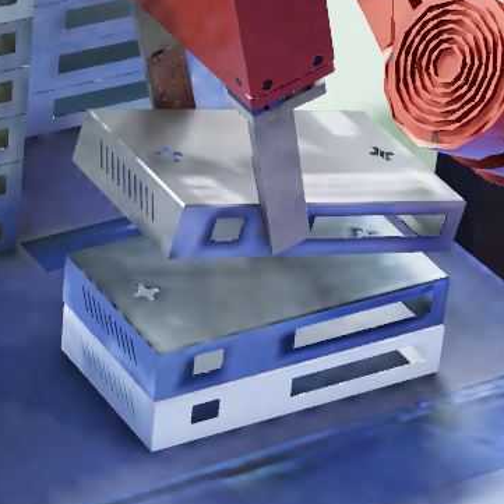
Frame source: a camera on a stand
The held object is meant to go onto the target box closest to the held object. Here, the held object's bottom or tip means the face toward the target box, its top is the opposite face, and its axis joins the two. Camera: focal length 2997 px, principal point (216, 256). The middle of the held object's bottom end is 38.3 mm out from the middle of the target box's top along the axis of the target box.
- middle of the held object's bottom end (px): (262, 206)
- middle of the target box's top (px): (258, 264)
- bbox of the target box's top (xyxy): [64, 183, 451, 354]
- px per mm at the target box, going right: 2.1
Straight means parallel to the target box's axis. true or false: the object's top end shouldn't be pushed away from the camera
true
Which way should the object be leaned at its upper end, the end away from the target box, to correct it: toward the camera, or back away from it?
Toward the camera
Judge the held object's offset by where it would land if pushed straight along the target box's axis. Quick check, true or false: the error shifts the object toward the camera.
True
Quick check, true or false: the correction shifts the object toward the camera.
False
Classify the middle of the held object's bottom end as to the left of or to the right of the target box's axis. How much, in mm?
1.2 mm left
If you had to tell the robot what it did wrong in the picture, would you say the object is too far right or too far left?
I'd say it's too far left.
